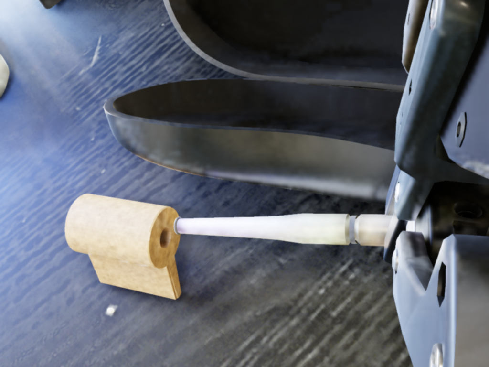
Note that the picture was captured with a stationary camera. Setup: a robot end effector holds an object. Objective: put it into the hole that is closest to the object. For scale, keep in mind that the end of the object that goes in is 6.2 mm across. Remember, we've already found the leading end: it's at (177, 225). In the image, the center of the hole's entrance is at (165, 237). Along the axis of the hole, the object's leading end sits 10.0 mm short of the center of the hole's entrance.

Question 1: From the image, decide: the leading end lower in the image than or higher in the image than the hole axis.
higher

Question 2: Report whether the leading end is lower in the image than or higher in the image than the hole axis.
higher

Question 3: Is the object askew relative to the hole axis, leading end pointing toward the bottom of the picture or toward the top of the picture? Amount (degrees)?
7° down

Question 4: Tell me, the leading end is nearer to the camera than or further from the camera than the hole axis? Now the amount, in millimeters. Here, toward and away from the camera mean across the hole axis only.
11.4 mm nearer

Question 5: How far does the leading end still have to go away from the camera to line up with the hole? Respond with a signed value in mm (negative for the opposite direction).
11.4

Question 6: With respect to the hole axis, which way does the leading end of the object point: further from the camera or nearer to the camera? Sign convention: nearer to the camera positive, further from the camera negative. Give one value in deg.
-1

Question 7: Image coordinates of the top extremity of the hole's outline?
(167, 226)

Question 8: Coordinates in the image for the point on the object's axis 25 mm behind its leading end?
(245, 227)

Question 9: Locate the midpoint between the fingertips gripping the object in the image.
(423, 235)

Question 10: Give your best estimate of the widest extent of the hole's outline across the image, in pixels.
22

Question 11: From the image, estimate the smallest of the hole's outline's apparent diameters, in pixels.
11

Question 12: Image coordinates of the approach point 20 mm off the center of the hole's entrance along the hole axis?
(214, 246)

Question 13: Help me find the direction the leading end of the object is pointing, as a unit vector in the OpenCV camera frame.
[-0.93, 0.01, 0.37]

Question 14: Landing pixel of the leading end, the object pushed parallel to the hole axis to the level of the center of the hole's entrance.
(152, 221)
